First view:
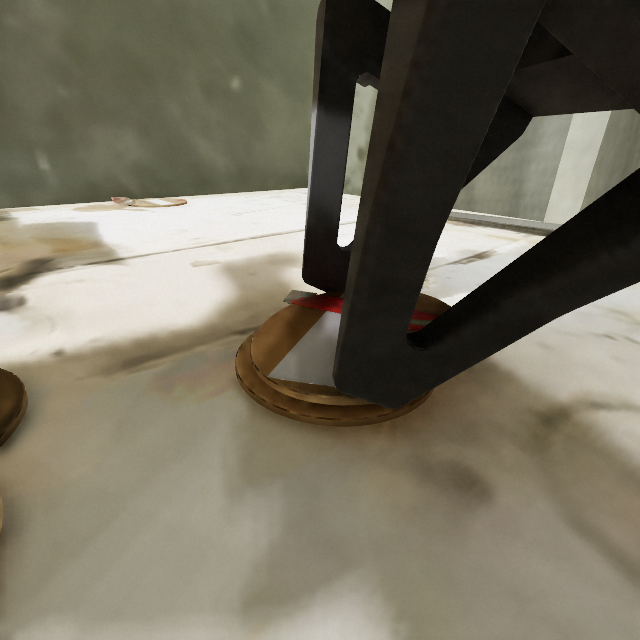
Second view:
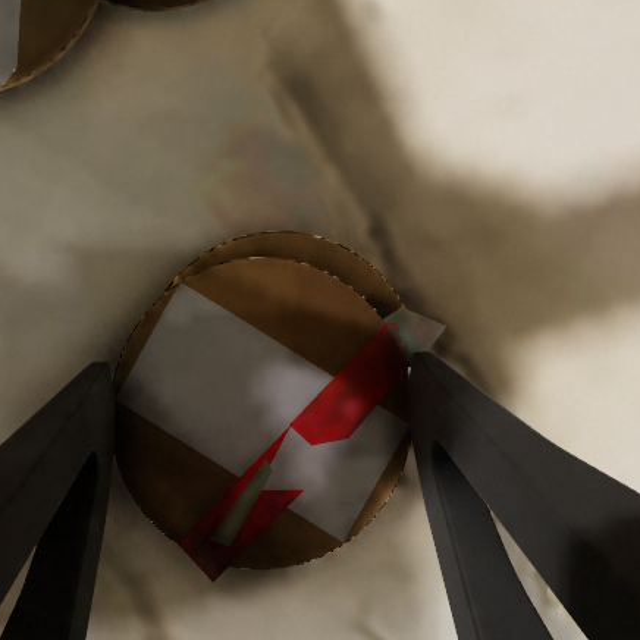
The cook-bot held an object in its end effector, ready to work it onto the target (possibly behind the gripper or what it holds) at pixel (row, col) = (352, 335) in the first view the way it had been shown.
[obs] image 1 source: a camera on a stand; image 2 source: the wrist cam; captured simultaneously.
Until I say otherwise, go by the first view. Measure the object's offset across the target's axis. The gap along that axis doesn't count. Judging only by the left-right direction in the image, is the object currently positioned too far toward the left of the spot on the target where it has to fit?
No

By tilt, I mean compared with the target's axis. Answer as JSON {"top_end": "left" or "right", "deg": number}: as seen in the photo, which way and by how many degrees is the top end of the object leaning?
{"top_end": "left", "deg": 8.5}

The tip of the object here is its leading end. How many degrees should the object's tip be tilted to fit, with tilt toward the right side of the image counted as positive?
-8.5°

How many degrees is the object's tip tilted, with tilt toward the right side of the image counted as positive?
8.5°

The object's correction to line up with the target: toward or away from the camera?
Away

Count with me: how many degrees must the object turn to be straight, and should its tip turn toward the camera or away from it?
2.3 degrees, toward the camera.

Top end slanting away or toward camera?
toward
